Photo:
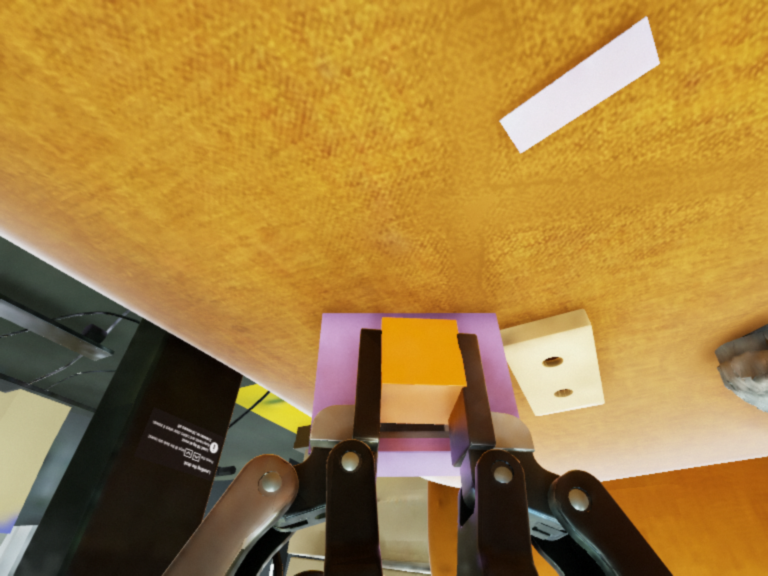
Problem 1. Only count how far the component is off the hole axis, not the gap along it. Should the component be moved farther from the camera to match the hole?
Yes
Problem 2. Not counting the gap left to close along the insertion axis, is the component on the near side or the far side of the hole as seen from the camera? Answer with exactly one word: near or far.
near
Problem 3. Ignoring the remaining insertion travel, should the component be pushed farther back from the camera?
Yes.
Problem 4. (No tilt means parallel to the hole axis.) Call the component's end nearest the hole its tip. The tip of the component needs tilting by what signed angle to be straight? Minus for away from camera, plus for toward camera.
-6°
